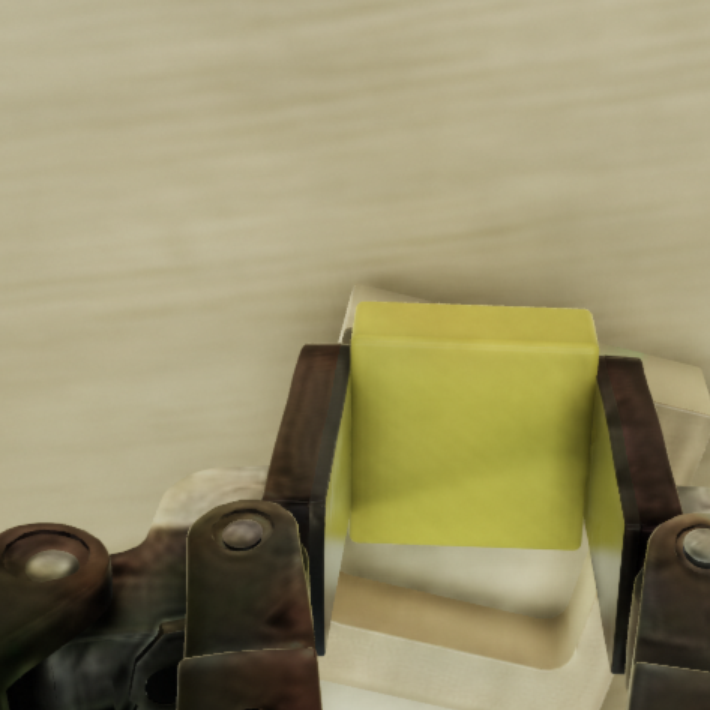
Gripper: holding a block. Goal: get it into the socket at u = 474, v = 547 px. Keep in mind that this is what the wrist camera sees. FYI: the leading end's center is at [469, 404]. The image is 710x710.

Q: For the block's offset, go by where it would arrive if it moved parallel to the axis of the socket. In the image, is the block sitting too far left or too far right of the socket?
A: Left

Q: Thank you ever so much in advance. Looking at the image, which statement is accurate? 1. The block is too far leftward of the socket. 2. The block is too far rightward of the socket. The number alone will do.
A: 1

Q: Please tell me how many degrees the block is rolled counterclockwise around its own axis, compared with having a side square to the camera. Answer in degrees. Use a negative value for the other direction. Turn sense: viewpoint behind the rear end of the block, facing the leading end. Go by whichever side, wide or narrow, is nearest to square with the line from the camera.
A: -3

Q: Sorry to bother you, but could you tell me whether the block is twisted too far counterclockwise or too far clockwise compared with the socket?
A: Counterclockwise

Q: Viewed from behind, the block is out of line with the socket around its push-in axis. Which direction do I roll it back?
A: Clockwise

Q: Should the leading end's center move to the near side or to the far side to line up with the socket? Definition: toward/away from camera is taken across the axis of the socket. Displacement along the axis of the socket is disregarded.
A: Far side

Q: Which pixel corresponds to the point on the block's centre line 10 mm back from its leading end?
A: [470, 445]

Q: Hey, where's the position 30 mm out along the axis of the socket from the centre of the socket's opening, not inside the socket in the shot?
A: [474, 699]

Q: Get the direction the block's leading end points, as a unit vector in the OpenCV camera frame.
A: [0.02, -0.38, 0.92]

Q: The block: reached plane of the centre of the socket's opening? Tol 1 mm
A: No

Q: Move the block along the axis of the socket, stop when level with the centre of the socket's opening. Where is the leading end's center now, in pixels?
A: [469, 392]

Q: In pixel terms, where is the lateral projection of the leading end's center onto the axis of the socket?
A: [474, 562]
